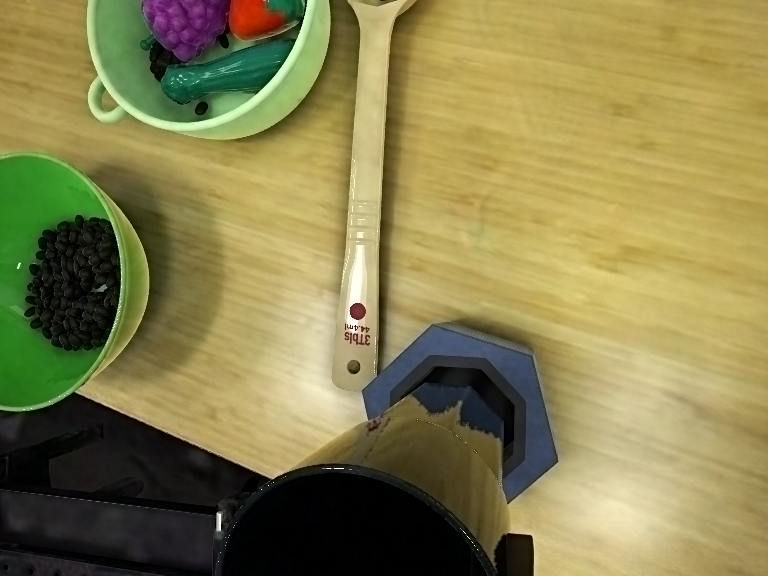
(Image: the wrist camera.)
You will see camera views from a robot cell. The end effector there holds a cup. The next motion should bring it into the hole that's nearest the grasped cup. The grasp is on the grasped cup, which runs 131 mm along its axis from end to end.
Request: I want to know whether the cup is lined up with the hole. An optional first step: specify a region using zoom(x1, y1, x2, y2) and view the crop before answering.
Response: zoom(310, 266, 620, 576)
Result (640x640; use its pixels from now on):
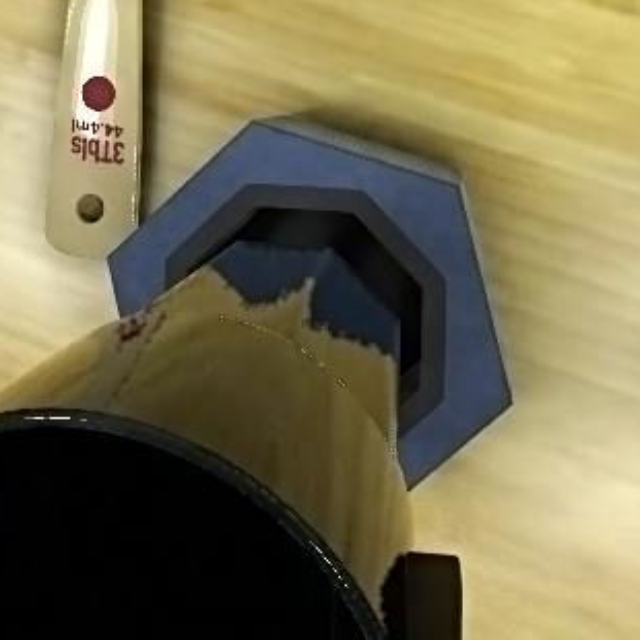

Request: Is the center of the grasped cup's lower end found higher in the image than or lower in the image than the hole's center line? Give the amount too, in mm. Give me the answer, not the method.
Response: 0 mm

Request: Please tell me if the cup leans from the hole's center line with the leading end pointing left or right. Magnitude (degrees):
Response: 2° right

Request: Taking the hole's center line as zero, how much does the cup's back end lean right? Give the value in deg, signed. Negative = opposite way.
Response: -2

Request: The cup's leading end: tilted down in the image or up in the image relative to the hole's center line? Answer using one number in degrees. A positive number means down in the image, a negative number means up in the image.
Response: -7

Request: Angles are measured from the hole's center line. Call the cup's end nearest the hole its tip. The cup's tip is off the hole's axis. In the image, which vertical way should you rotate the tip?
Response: Down
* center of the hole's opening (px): [300, 327]
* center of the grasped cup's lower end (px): [284, 354]
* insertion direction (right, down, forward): [0.26, 0.03, 0.96]
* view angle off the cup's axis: 22°
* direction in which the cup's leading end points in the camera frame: [0.29, -0.08, 0.95]

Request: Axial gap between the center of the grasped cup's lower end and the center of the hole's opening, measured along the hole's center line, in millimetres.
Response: Unclear when looking along the axis: probably 12 to 43 mm. A look from the side would settle it.
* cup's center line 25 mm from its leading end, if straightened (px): [265, 381]
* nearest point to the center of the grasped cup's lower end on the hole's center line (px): [281, 354]
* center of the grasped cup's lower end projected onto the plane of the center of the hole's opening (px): [302, 327]
